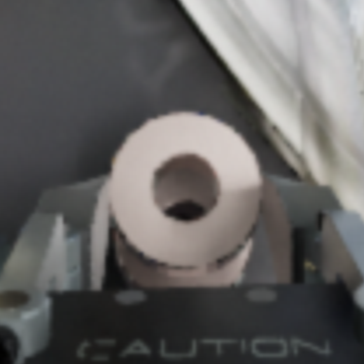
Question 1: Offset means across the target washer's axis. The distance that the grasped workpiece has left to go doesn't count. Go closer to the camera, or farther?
Closer.
